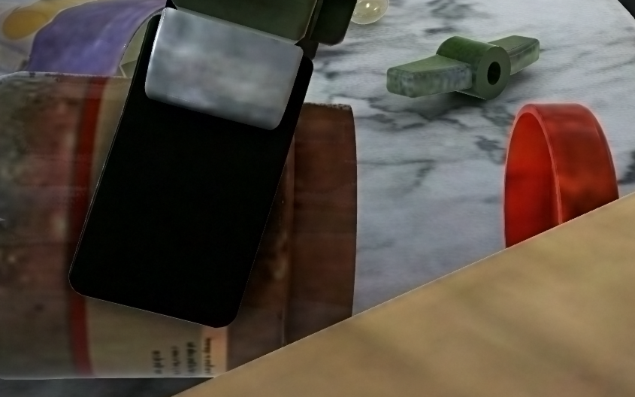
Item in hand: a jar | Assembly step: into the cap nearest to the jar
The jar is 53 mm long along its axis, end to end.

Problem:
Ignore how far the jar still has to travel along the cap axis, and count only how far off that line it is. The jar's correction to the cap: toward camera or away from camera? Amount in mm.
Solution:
Away from camera, 14.4 mm.
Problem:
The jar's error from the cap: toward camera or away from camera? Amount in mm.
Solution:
Toward camera, 14.4 mm.
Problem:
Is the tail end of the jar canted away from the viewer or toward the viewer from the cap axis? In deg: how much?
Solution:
Toward, 1°
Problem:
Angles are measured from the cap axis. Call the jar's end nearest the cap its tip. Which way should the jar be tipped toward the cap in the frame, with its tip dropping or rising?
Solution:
rising
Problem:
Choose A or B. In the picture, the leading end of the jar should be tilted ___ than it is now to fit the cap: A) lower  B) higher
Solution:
B
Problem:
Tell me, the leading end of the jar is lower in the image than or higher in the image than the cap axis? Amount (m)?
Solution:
Higher, 0.0006 m
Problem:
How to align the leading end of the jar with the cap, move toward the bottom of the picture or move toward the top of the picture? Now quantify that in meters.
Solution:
Down, 0.0006 m
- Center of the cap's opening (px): (529, 227)
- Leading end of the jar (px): (344, 230)
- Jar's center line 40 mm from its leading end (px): (74, 226)
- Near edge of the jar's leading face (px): (357, 230)
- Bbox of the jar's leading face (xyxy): [334, 103, 357, 359]
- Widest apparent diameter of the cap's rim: 231 px
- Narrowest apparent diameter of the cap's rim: 54 px
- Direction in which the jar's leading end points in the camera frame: [0.98, 0.03, 0.20]
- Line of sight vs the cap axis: 77°
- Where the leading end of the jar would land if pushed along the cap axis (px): (549, 223)
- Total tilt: 3°
